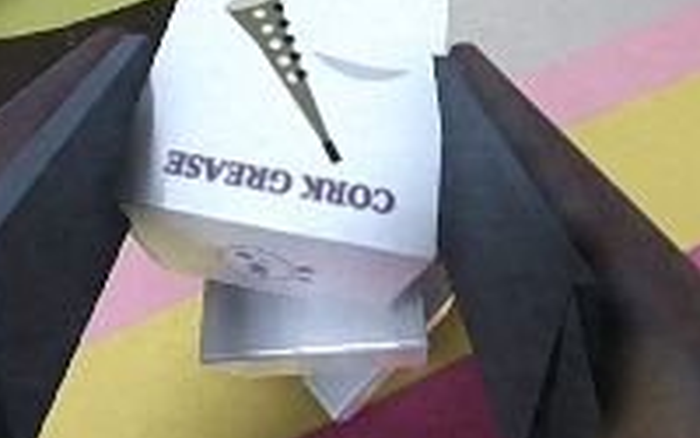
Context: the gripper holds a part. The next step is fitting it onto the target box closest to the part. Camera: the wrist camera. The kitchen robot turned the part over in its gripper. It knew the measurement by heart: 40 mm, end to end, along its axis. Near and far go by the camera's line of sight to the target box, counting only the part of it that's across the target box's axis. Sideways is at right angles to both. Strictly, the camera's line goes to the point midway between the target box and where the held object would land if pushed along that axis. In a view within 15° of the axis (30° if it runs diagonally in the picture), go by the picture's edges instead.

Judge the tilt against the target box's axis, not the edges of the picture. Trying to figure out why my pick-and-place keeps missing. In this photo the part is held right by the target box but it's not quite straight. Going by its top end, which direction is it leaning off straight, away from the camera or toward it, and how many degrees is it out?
Toward the camera, 5°

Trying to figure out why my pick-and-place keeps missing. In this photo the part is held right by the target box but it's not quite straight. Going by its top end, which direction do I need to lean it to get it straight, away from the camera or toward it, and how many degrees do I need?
Away from the camera, 5°

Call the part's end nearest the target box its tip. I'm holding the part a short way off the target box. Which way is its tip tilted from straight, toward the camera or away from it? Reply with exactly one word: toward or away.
away

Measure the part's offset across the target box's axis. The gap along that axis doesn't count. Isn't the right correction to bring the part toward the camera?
Yes

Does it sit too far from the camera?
Yes.

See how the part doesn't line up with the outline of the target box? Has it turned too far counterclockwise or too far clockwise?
clockwise

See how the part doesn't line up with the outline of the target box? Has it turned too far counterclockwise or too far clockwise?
clockwise

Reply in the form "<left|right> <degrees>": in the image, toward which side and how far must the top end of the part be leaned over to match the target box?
left 10

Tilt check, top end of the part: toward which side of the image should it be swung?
Left

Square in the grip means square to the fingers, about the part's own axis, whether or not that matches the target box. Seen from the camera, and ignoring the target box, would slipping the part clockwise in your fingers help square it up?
No
